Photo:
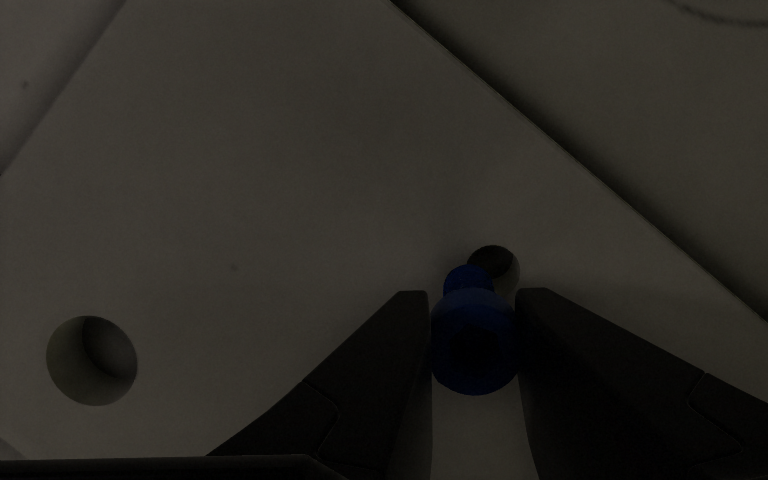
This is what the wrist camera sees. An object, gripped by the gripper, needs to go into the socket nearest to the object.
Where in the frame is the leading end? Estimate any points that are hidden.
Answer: (468, 286)
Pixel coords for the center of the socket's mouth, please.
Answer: (492, 271)
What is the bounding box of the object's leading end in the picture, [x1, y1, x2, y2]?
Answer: [443, 262, 493, 310]
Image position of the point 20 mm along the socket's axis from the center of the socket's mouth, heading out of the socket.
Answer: (499, 301)
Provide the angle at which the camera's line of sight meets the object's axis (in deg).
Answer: 18°
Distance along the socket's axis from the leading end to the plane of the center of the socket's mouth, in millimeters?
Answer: Can't tell exactly when looking along the axis: probably 0 to 5 mm. A side view would settle it.
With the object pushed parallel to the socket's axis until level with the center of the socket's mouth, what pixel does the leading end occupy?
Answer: (467, 284)
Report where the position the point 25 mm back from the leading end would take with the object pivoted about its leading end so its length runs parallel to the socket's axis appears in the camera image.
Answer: (472, 330)
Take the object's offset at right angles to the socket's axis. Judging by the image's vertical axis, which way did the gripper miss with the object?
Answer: Down
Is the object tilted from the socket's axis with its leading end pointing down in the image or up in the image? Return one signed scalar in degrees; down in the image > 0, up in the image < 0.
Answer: -4
